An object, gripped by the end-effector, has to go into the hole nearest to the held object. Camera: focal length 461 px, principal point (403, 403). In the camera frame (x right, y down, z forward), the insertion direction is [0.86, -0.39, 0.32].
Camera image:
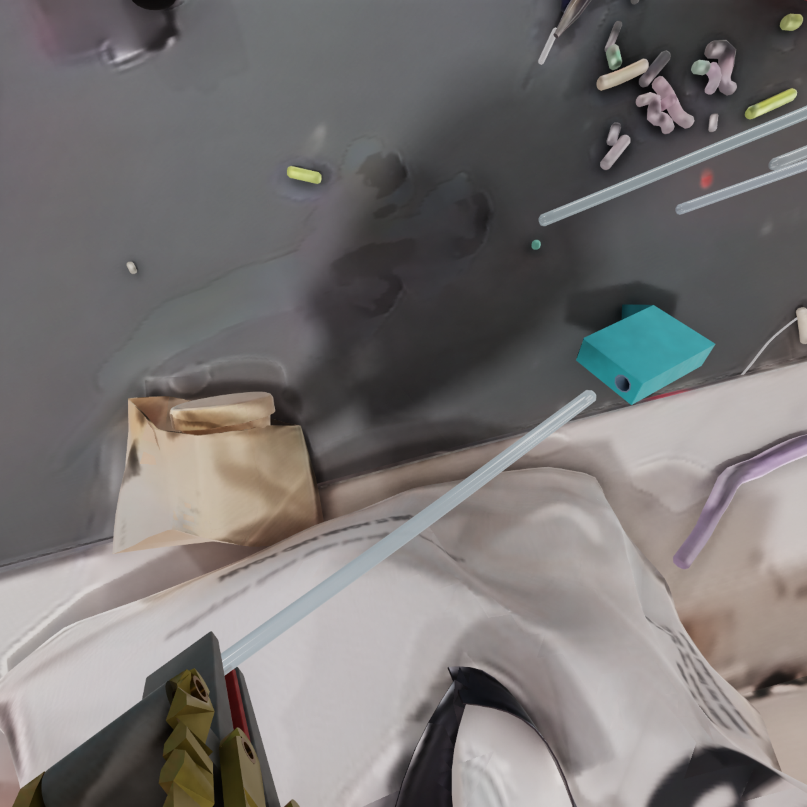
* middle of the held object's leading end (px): (592, 393)
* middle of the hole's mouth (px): (622, 383)
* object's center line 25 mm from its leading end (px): (557, 420)
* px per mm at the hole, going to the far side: 1.5
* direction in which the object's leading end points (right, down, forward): [0.80, -0.50, 0.34]
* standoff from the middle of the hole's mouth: 17 mm
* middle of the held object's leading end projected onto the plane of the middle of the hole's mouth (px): (617, 380)
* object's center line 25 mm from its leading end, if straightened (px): (554, 414)
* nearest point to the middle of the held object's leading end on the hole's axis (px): (597, 396)
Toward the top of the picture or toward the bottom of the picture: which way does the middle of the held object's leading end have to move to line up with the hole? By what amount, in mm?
2 mm down
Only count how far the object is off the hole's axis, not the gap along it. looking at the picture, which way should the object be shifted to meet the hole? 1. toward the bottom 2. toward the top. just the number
1
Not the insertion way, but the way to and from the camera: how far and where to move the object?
2 mm closer to the camera
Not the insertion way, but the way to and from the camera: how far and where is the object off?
2 mm too far from the camera
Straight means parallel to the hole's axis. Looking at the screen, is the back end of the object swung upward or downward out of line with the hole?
downward
